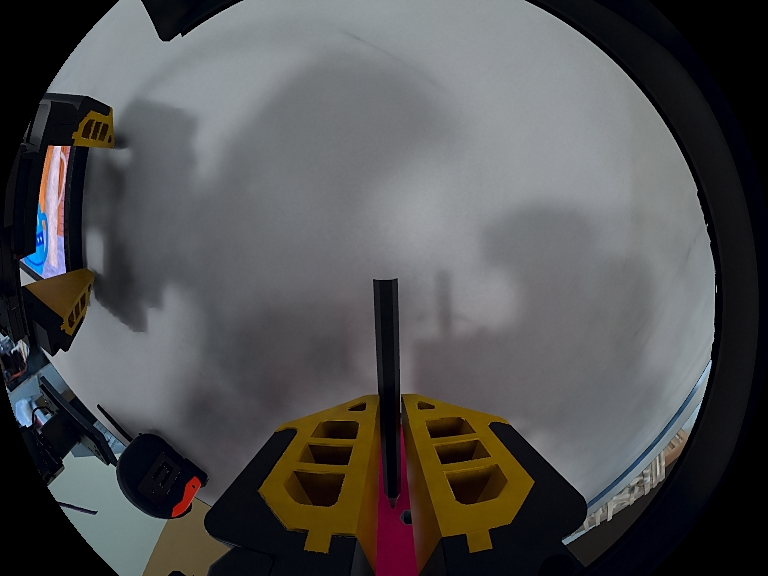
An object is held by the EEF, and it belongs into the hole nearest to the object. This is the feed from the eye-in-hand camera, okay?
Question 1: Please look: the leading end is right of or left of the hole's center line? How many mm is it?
left, 8 mm
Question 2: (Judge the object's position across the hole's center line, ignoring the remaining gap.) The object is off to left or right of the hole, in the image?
Left
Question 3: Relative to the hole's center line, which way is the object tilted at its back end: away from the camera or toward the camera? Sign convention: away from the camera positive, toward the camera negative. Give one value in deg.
9
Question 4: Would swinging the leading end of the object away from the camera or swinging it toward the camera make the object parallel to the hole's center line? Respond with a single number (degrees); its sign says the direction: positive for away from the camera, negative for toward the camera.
9
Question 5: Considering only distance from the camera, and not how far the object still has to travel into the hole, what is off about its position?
It is too far from the camera
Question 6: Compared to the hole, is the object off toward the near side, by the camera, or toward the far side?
Toward the far side, 3 mm.
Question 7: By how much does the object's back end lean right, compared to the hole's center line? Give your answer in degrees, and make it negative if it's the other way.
-1
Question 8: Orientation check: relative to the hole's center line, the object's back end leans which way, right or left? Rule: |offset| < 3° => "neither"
neither
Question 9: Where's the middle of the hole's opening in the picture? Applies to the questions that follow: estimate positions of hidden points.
(409, 517)
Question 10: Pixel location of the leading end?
(392, 508)
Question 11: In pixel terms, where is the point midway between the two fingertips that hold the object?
(389, 404)
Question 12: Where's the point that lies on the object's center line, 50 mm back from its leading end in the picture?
(390, 430)
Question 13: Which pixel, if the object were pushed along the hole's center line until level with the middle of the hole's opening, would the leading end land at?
(392, 512)
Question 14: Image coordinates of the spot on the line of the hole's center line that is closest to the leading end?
(410, 513)
